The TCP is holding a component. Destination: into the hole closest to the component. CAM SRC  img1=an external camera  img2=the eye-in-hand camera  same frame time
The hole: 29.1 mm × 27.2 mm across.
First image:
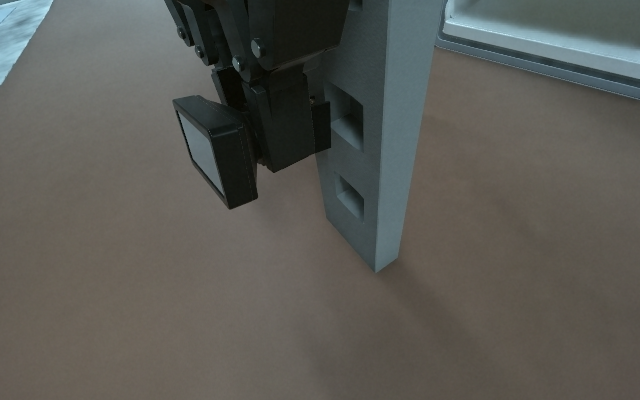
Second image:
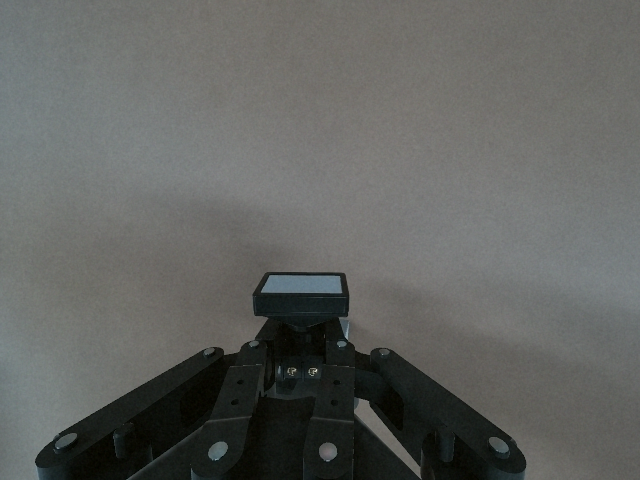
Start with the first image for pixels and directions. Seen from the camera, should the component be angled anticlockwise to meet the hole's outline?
No
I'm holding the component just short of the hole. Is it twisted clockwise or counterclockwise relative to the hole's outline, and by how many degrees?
Counterclockwise, 11 degrees.
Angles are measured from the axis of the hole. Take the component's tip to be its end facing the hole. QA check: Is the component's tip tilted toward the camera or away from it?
The tip is tilted 10° away from the camera.
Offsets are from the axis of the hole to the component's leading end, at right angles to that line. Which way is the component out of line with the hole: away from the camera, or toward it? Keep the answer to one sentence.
It is out of line away from the camera.
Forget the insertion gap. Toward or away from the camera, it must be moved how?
Toward the camera
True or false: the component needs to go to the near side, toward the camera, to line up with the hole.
True
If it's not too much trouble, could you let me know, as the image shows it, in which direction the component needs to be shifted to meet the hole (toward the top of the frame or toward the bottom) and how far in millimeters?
Toward the bottom of the frame, 5.1 mm
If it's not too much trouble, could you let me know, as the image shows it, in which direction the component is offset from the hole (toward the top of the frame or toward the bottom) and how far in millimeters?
Toward the top of the frame, 5.1 mm
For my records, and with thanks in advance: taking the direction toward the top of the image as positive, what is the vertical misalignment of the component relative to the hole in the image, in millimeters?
+5.1 mm
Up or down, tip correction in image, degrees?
Up 9°
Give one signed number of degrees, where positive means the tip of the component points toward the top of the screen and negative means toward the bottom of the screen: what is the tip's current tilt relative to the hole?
-9
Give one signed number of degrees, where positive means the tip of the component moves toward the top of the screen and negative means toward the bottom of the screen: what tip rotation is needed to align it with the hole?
9
